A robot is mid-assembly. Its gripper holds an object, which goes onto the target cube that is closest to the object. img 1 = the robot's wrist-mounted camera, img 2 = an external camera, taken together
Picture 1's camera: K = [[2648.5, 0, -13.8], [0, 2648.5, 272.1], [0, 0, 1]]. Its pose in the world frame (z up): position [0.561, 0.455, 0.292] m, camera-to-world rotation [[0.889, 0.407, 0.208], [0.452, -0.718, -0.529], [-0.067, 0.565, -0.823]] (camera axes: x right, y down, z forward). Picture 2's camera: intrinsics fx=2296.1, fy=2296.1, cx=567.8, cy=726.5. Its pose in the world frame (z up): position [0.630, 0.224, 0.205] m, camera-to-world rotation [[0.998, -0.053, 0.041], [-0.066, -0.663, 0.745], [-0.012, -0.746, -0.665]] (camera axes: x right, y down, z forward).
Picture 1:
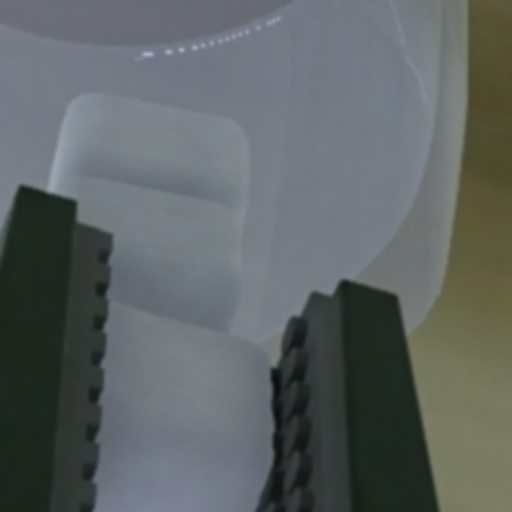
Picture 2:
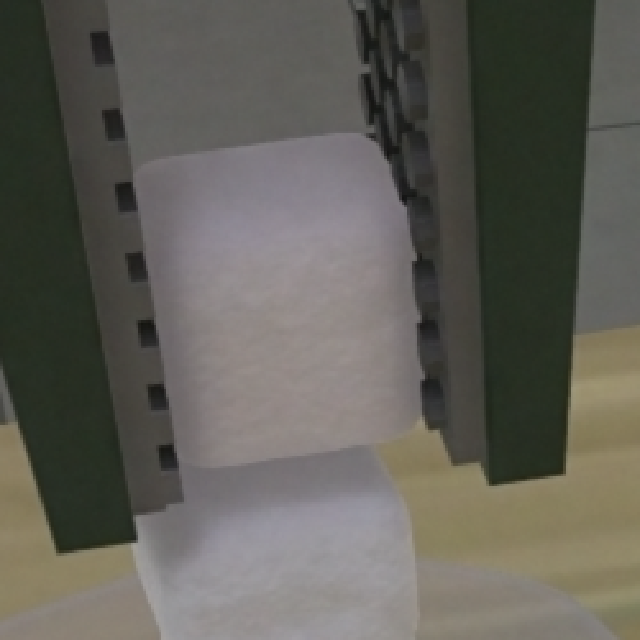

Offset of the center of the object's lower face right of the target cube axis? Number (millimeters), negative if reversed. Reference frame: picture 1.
2.4
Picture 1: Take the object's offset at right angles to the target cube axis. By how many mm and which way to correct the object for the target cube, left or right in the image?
2.4 mm left
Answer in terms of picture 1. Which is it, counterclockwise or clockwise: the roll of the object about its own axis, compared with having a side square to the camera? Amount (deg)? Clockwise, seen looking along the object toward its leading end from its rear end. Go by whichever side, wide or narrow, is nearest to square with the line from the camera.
clockwise, 17°
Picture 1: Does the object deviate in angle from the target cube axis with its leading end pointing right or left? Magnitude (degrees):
0°
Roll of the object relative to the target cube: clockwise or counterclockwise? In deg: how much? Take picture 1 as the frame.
clockwise, 5°
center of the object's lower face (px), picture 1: (156, 369)
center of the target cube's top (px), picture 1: (127, 347)
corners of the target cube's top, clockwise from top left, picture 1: (55, 252), (241, 290), (195, 438), (16, 402)
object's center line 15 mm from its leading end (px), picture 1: (152, 490)
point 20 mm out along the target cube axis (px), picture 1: (120, 507)
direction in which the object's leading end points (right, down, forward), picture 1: [0.07, -0.57, 0.82]
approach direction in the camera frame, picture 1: [0.07, -0.56, 0.82]
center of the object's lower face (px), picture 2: (289, 414)
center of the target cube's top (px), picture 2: (258, 460)
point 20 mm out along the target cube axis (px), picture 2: (223, 172)
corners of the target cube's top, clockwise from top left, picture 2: (117, 420), (341, 375), (406, 502), (167, 554)
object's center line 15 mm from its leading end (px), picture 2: (264, 200)
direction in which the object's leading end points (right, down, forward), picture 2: [0.01, 0.74, 0.67]
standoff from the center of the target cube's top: 2.7 mm
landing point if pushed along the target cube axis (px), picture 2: (293, 449)
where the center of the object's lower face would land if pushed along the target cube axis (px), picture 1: (157, 349)
